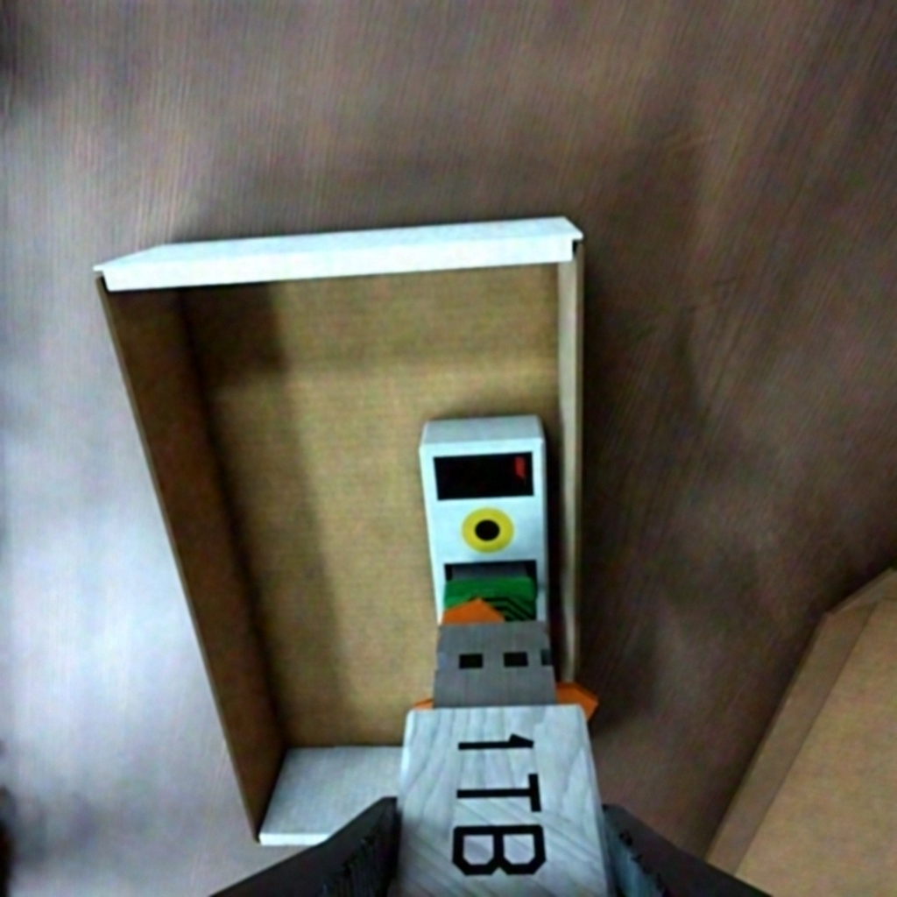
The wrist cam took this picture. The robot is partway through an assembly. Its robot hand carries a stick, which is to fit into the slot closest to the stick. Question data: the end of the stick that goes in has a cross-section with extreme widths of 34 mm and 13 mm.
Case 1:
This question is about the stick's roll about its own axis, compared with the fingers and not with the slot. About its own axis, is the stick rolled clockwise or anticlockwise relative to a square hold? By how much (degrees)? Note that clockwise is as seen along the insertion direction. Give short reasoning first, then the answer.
Across its leading end, its midline runs from (440, 637) to (545, 633)
Square in the fingers, that would run from (440, 636) to (545, 634)
So it's rolled about 1° anticlockwise
Answer: Anticlockwise, 1 degree
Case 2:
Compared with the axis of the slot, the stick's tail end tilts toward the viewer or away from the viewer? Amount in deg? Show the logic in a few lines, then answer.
Leading end at (493, 635)
50 mm back along its center line: (497, 770)
If it were straight, that would be at (495, 767)
The difference has a component of 2.7 px away from the viewer
At about 2.82 px/mm, that's 2.7 / 2.82 = 1.0 mm
Its tail end leans asin(1.0 / 50) = 1° that way, so its leading end points toward the viewer
Answer: Away, 1 degree
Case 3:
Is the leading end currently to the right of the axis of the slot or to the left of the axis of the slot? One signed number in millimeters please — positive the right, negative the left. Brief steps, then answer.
Leading end at (493, 635), slot at (483, 476)
Gap along the axis ≈ 92.0 mm
Pushed straight in, it lands at (490, 497)
Its miss has a component of 6.7 px to the right
Scale that way ≈ 2.28 px/mm
Offset = 6.7 / 2.28 = 2.9 mm
Answer: 2.9
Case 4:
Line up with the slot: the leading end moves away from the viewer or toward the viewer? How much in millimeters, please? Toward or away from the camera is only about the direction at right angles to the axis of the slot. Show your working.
Leading end at (493, 635), slot at (483, 476)
Gap along the axis ≈ 92.0 mm
Pushed straight in, it lands at (490, 497)
Its miss has a component of 20.4 px away from the viewer
Scale that way ≈ 2.02 px/mm
Offset = 20.4 / 2.02 = 10.1 mm
Answer: Toward, 10.1 mm
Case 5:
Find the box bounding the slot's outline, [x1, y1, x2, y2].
[437, 455, 529, 496]
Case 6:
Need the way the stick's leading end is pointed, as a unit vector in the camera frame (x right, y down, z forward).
[0.04, -0.43, 0.90]
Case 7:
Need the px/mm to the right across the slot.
2.3
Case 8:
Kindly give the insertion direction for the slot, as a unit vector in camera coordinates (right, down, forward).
[0.05, -0.42, 0.91]
